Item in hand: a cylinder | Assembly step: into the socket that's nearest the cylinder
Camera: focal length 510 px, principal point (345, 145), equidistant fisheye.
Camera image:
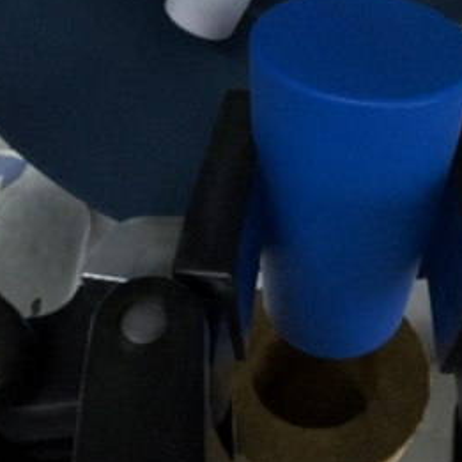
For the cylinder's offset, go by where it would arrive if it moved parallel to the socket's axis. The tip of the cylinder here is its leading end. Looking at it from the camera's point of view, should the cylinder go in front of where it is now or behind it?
front
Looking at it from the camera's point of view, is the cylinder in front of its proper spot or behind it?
behind
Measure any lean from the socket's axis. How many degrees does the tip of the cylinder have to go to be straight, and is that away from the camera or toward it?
1.7°, toward the camera
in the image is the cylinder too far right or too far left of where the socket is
too far right
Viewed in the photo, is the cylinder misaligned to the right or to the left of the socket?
Right
